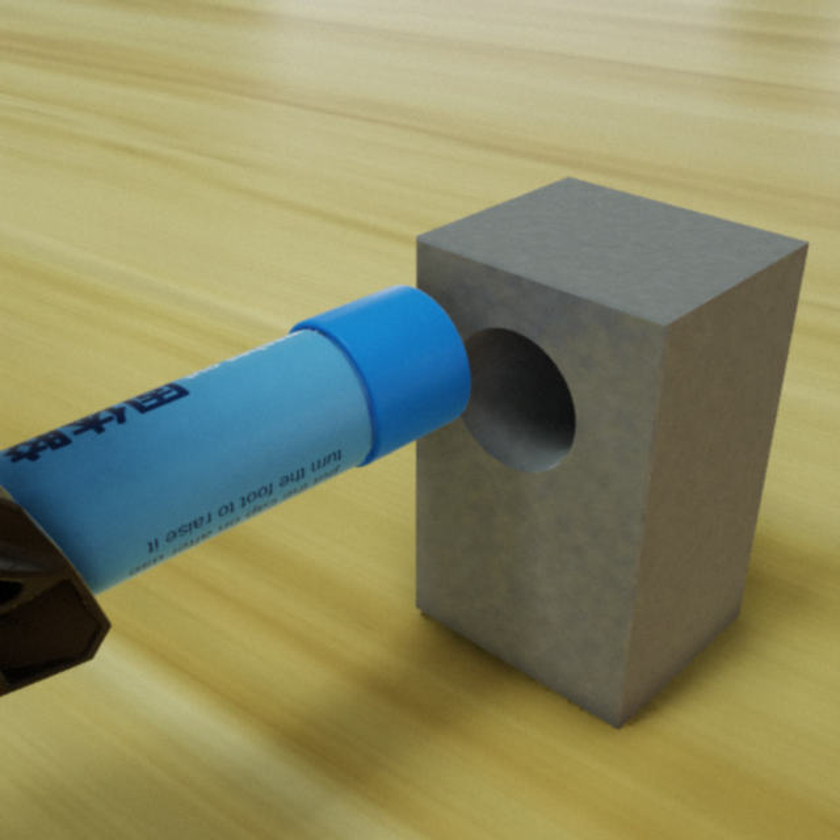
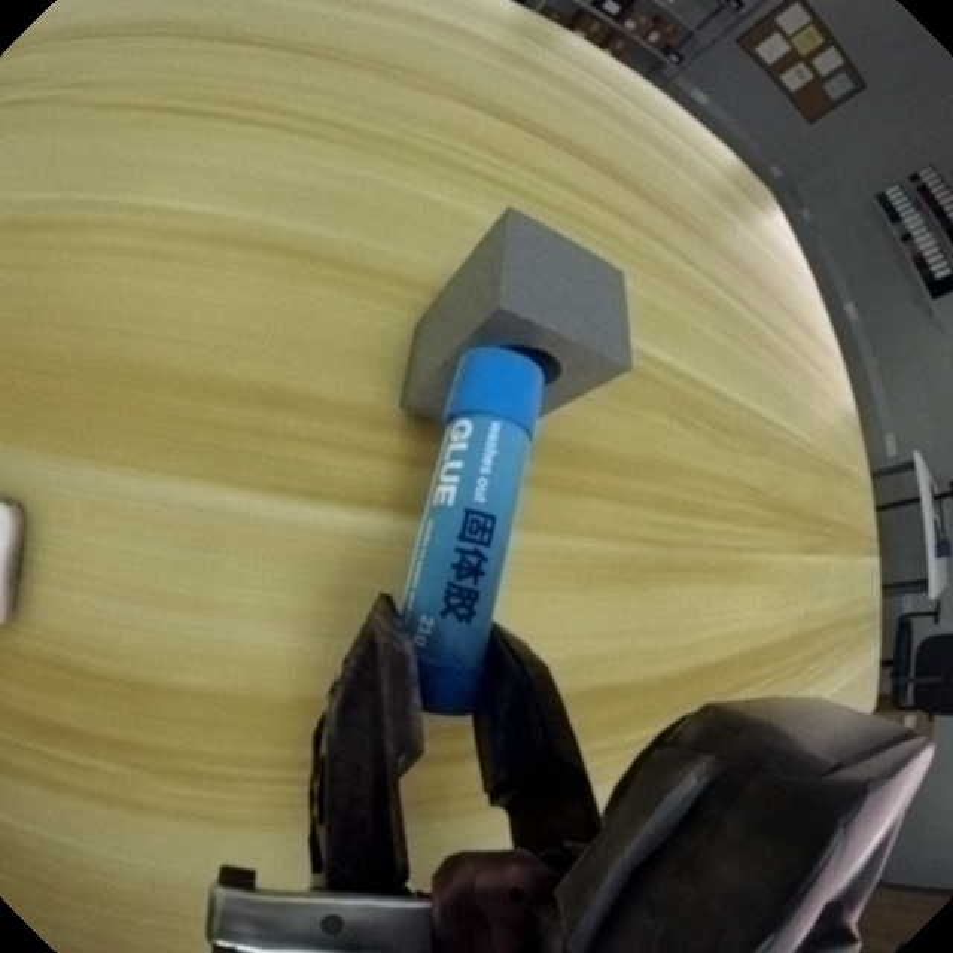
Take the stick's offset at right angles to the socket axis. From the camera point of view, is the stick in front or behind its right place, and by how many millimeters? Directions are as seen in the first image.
Behind, 3.7 mm
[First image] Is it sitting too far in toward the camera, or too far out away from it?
Too far out away from it
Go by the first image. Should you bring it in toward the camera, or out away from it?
In toward the camera
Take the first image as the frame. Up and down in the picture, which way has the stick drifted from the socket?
Up
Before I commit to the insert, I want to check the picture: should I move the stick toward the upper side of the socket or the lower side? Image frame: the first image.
Move it toward the lower side in the picture.
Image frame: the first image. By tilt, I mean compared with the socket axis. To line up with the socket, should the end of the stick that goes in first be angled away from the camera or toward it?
away
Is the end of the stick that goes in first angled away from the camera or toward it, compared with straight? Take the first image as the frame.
toward
